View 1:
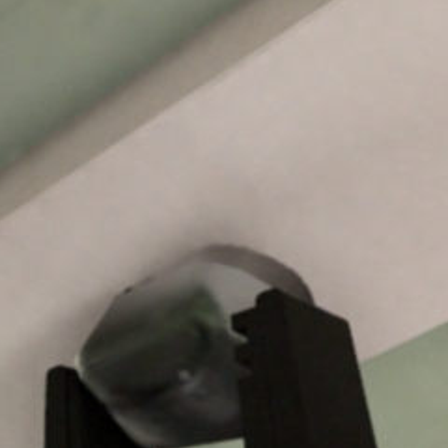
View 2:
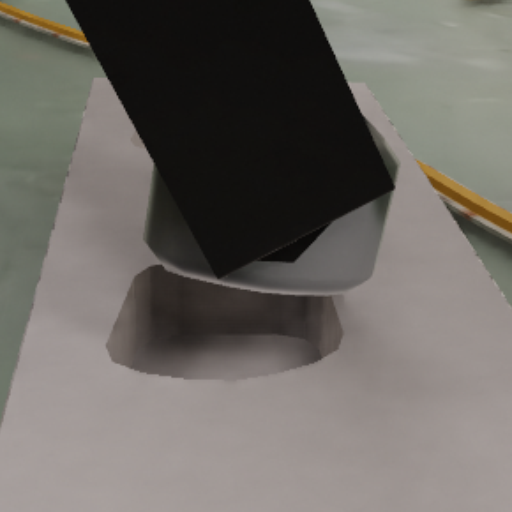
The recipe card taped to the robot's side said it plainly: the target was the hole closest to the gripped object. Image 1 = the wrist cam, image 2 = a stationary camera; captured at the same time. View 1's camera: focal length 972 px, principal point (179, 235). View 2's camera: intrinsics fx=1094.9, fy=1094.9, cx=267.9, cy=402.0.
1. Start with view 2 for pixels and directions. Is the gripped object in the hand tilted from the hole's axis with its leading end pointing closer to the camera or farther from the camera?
Closer
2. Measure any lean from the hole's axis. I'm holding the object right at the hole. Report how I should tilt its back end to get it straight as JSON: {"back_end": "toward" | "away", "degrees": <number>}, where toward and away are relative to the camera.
{"back_end": "toward", "degrees": 10.5}
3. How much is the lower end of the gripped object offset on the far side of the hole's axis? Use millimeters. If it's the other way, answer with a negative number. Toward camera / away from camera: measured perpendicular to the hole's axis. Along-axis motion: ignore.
-2.1
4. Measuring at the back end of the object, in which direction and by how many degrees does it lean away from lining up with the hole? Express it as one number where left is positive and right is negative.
-8.1°
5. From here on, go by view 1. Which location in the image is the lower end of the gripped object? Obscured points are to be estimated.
(215, 326)
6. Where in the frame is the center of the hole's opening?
(216, 316)
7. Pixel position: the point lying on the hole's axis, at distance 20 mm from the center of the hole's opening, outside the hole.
(207, 415)
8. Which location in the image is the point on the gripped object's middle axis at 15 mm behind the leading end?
(181, 398)
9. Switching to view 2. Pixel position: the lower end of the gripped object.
(255, 264)
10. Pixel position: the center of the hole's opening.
(224, 314)
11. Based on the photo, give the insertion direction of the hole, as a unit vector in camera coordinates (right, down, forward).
[-0.04, 0.87, 0.49]
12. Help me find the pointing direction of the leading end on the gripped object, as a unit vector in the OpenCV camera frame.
[-0.17, 0.93, 0.31]
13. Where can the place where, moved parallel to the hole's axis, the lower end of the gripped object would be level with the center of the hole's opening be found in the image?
(253, 324)
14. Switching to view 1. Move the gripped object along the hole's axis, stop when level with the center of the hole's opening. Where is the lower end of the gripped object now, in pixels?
(217, 297)
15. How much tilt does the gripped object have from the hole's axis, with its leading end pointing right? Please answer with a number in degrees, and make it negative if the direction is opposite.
13.2
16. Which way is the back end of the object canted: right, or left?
It's canted left.
